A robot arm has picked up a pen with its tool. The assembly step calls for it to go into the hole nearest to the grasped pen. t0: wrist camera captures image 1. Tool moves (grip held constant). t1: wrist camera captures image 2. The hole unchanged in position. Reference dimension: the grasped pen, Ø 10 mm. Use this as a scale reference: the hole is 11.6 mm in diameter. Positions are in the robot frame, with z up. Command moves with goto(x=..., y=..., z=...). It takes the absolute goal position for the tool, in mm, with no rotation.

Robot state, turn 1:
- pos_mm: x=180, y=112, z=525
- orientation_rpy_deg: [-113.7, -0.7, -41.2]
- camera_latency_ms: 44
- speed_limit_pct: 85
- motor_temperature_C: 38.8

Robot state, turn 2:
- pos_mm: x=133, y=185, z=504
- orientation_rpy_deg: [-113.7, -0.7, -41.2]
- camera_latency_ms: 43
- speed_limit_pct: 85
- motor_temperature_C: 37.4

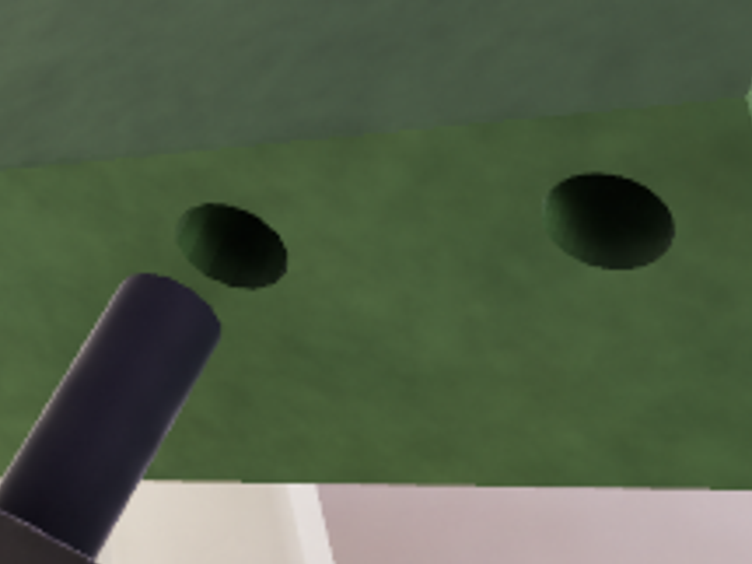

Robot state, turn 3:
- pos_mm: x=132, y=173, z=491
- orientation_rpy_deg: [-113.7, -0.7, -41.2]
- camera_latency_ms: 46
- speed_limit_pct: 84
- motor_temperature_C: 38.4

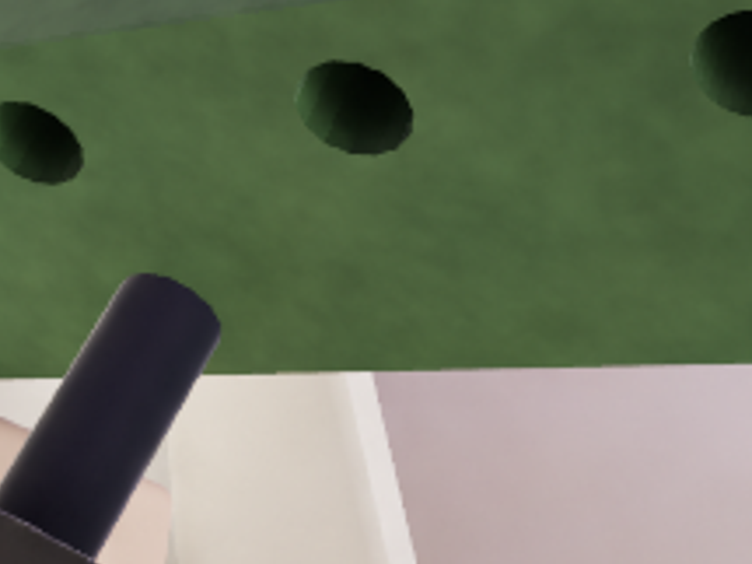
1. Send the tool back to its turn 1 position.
goto(x=180, y=112, z=525)
